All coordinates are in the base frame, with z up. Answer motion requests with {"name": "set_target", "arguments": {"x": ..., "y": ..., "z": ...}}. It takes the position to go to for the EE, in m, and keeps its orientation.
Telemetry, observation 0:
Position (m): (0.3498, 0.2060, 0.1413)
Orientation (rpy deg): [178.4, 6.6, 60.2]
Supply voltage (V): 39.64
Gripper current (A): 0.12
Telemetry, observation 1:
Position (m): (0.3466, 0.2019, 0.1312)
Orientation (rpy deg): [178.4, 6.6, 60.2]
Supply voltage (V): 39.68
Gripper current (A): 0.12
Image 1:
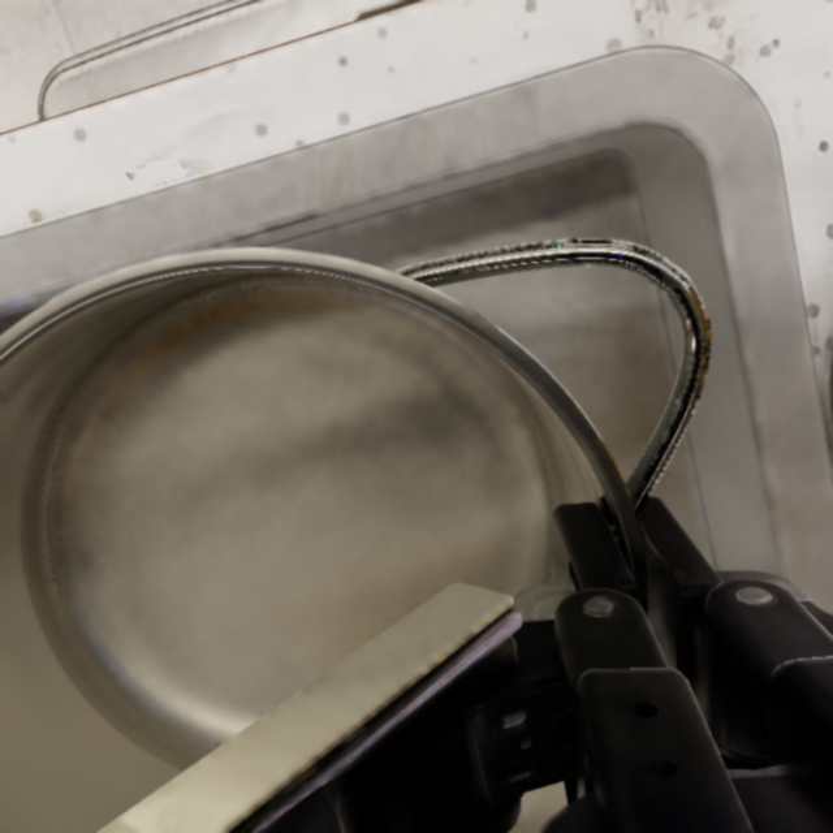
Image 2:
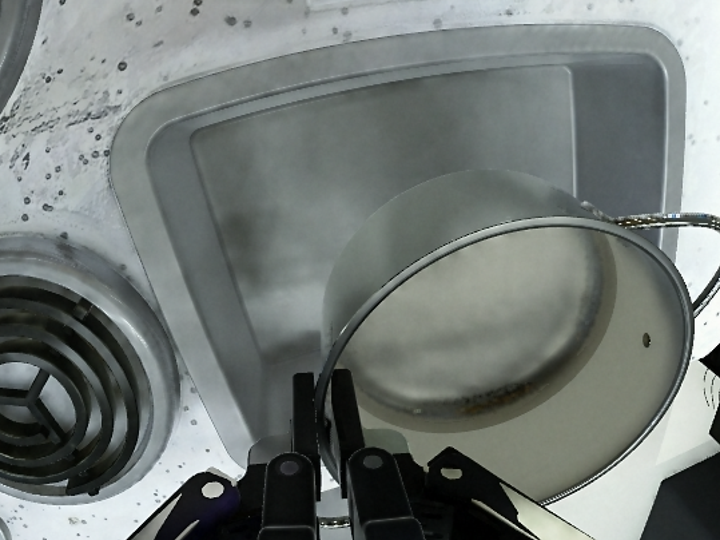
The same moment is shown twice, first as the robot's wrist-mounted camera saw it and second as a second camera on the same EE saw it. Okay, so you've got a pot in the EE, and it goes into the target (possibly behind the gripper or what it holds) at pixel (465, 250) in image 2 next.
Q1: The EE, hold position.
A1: {"name": "set_target", "arguments": {"x": 0.3466, "y": 0.2019, "z": 0.1312}}
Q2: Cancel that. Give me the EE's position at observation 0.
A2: (0.3498, 0.2060, 0.1413)
